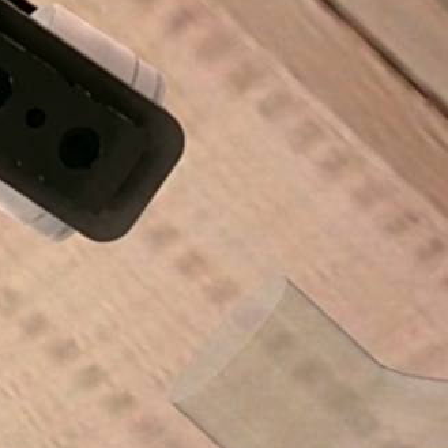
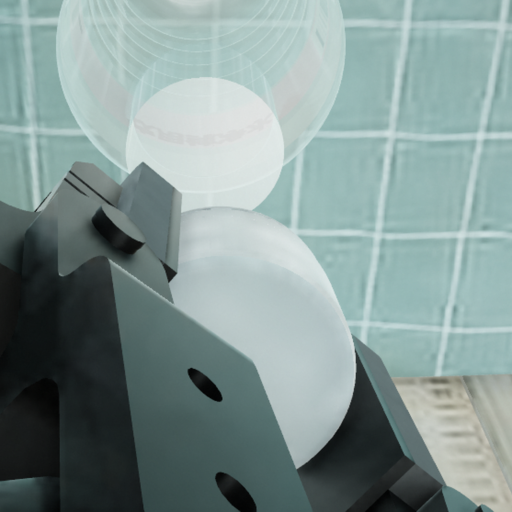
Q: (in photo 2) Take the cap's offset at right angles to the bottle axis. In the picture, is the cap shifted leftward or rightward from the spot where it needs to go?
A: It's shifted rightward.
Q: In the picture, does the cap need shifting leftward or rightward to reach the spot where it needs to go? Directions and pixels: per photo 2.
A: It needs shifting leftward.
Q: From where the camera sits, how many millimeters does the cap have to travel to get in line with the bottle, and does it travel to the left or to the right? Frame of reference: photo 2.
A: 1 mm, to the left
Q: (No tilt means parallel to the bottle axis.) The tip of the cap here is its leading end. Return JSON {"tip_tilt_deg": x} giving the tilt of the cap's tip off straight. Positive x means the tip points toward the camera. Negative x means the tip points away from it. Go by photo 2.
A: {"tip_tilt_deg": -11}
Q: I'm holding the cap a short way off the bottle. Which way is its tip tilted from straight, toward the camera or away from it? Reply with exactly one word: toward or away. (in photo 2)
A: away
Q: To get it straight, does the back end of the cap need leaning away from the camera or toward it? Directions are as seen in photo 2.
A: Away from the camera
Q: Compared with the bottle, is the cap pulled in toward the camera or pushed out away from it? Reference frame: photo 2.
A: Pushed out
